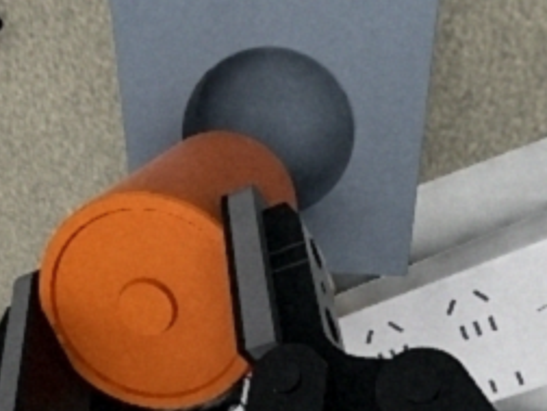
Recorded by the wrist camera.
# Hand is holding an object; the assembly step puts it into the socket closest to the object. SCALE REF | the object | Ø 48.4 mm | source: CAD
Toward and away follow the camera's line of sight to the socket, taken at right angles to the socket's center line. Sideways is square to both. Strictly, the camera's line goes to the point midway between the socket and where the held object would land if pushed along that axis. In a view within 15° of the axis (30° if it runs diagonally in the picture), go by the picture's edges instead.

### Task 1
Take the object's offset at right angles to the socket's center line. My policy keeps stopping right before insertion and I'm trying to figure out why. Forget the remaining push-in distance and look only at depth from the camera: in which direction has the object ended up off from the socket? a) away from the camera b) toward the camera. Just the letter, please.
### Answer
a

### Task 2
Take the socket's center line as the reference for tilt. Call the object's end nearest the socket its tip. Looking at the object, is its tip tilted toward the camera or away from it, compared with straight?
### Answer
away

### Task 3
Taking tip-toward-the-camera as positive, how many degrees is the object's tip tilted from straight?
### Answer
-6 degrees
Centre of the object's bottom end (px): (220, 207)
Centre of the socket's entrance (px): (265, 137)
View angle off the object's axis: 18°
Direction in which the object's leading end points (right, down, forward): [0.25, -0.37, 0.89]
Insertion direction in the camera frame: [0.24, -0.47, 0.85]
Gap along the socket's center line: 6 mm
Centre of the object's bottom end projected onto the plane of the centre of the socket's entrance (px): (223, 201)
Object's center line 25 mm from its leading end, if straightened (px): (204, 239)
